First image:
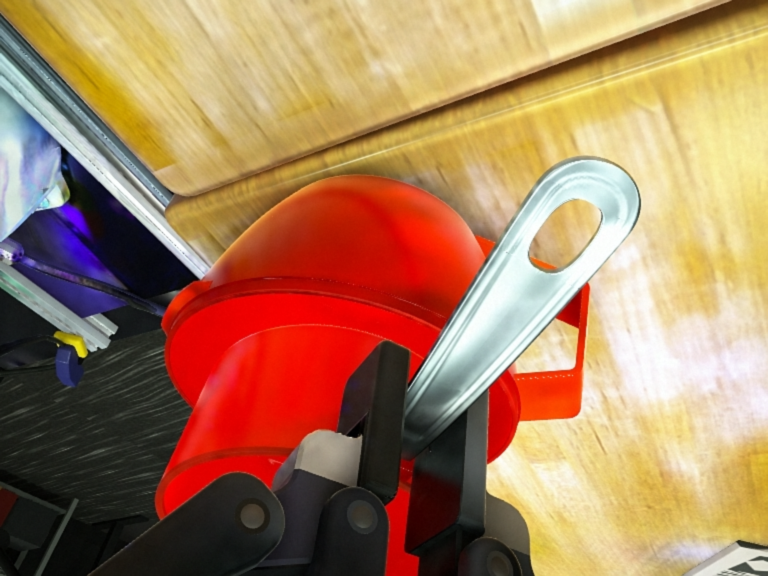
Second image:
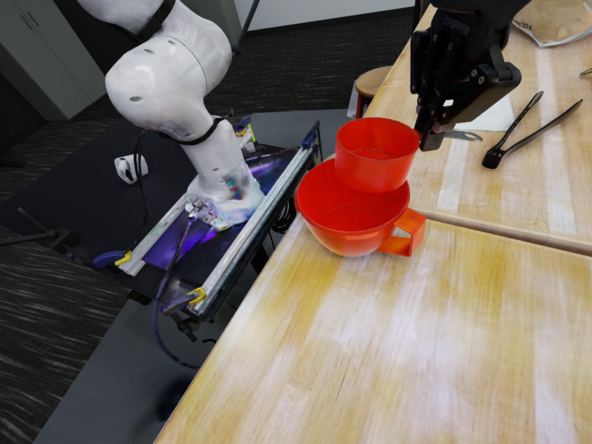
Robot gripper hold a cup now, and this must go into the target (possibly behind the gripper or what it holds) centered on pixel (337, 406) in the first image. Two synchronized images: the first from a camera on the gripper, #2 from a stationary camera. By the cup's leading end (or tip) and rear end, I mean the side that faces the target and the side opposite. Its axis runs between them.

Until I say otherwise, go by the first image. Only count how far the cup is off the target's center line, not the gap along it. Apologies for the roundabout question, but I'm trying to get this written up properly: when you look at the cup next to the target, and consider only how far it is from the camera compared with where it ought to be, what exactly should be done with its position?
Move it farther from the camera

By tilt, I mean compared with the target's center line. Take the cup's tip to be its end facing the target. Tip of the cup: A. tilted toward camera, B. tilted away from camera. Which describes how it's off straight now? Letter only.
B

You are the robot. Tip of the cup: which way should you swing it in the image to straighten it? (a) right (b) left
a

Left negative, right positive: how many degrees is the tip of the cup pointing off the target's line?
-2°

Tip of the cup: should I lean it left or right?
Right.
